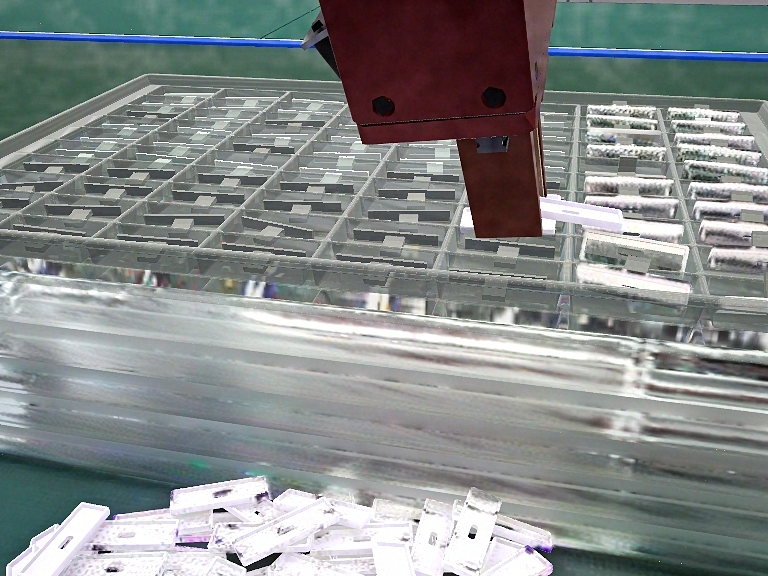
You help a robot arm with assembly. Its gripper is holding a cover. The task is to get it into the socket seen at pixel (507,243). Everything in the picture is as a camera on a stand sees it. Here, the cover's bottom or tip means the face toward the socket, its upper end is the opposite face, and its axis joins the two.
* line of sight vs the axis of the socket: 65°
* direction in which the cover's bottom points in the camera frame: [-0.09, 0.86, 0.51]
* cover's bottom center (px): [569, 216]
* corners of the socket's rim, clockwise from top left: [455, 227], [566, 236], [564, 260], [446, 250]

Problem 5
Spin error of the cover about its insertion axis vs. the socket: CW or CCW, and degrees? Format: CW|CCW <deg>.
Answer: CCW 2

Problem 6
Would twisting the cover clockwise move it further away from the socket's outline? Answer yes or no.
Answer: No

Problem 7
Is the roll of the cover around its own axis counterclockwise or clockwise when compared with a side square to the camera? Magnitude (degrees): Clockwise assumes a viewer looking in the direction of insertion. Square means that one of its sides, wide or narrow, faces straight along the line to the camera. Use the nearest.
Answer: counterclockwise, 6°

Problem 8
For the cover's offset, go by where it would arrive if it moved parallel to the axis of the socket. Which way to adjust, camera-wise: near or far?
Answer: Near.

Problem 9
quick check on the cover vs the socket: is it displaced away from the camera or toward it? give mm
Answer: away from the camera, 5 mm

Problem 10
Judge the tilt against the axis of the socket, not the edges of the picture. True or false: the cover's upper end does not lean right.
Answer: false

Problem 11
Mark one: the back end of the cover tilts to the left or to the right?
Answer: right

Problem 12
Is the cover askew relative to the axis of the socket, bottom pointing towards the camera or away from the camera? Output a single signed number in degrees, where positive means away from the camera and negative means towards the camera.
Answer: 1

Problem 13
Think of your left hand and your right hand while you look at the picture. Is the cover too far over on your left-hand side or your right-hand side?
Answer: It's too far over on the right-hand side.
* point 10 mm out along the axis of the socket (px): [508, 217]
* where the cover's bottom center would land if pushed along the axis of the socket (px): [566, 241]
